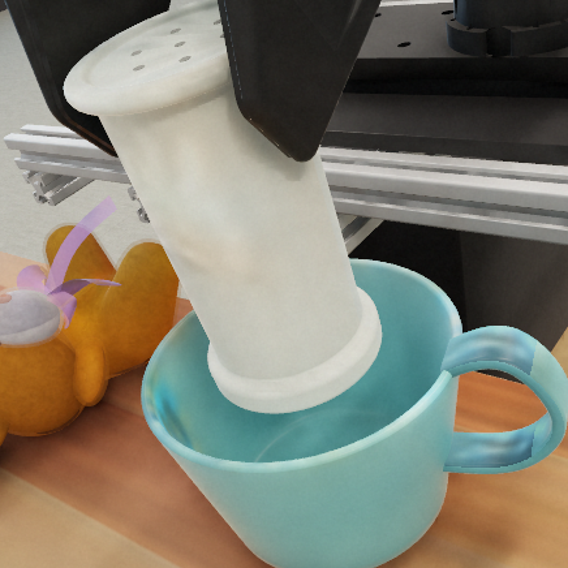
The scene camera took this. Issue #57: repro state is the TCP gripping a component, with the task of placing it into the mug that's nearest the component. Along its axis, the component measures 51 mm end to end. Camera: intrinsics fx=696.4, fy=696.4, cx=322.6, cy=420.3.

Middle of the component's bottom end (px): [298, 352]
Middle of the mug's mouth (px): [296, 346]
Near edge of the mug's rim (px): [327, 450]
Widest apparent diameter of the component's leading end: 174 px
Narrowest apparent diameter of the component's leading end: 108 px
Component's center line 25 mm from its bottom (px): [249, 225]
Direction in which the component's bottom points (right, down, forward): [0.26, 0.67, 0.70]
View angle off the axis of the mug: 54 deg
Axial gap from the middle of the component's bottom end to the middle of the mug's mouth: 3 mm
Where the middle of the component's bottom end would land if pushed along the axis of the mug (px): [302, 366]

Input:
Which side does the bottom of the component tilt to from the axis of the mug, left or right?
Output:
Right

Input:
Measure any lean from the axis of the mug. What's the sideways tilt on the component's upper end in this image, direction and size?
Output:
Left, 3°

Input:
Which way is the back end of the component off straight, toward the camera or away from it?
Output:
Toward the camera, by 2°.

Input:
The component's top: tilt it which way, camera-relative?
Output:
Away from the camera.

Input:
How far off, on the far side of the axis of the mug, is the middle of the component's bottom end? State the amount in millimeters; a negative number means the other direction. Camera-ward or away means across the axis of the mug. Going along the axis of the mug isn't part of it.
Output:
-6

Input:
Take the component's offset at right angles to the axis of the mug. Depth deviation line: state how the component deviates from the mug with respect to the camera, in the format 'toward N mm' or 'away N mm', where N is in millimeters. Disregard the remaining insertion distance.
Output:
toward 6 mm
